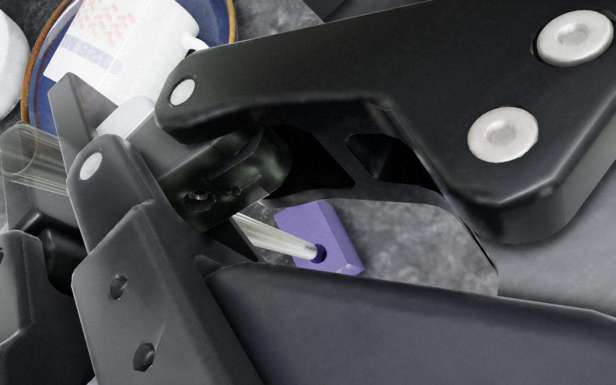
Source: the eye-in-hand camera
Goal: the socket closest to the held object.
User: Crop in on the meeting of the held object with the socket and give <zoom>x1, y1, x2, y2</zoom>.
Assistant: <zoom>250, 210, 350, 310</zoom>
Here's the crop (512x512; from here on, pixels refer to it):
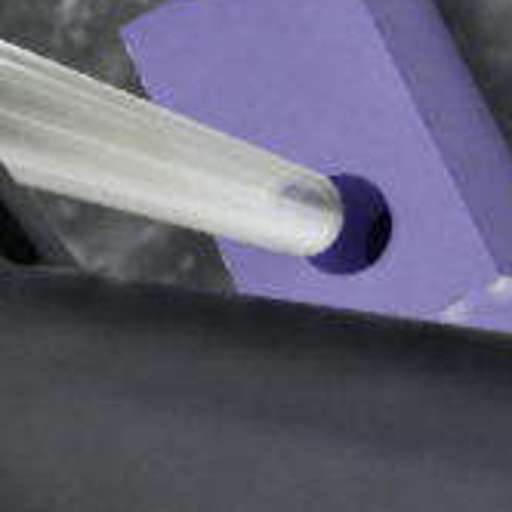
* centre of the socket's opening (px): [343, 224]
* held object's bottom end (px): [302, 213]
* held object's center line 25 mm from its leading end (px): [247, 194]
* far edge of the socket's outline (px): [298, 209]
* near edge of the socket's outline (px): [389, 240]
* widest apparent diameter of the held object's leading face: 86 px
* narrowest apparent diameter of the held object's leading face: 82 px
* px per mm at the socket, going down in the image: 8.5
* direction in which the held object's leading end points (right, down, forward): [0.24, 0.21, 0.95]
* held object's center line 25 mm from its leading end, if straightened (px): [224, 186]
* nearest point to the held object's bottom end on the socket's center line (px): [339, 223]
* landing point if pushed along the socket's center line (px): [306, 214]
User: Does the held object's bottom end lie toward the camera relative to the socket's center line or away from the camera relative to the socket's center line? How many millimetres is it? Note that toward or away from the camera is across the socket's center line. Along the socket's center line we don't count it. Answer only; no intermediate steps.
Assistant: 4.9 mm away
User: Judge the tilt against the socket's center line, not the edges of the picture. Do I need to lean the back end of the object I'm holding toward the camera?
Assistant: No.
